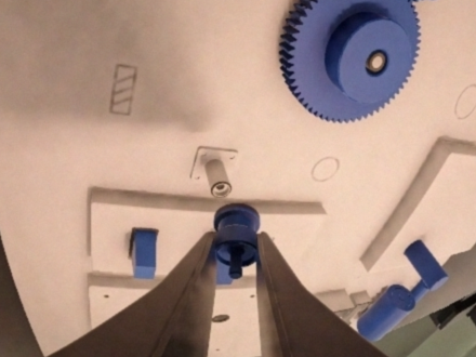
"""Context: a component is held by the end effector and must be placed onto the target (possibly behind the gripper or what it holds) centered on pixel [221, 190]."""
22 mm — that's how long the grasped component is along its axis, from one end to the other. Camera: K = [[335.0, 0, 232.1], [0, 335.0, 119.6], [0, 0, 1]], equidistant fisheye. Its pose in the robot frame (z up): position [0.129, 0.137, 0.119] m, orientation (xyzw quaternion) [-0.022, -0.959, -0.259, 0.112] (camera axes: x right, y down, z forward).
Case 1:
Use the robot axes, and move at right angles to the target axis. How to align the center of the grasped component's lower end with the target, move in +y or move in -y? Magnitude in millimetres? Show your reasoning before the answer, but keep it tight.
Move right ≈ -2.2 mm, along [-0.97, -0.22, 0.00]
Move away from the camera ≈ 9.5 mm, along [-0.22, 0.97, 0.00]
y: -2.2 × -0.22 + 9.5 × 0.97 = 9.7 mm
Answer: +y, 9.7 mm
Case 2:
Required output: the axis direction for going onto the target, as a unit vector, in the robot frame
[0.00, 0.00, -1.00]
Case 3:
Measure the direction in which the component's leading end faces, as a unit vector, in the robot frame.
[-0.25, 0.01, -0.97]
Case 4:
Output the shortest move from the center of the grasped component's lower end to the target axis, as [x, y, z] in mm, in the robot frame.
[0.0, 9.8, 0.0]
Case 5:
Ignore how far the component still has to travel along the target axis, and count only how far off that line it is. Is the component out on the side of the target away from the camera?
No
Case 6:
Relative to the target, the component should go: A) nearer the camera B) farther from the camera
B
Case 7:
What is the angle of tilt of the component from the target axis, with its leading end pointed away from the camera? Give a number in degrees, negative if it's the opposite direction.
4
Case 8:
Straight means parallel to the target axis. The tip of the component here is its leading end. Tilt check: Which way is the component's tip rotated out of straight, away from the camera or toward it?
The tip is rotated 4° away from the camera.
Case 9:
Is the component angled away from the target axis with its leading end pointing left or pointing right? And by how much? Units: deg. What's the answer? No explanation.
Right, 14°
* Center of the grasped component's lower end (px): (236, 218)
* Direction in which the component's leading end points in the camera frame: [0.03, -0.49, 0.87]
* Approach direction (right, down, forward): [-0.23, -0.49, 0.84]
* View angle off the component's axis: 46°
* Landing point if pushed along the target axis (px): (221, 171)
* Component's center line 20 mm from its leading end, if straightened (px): (254, 268)
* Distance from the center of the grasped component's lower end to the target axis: 9.8 mm
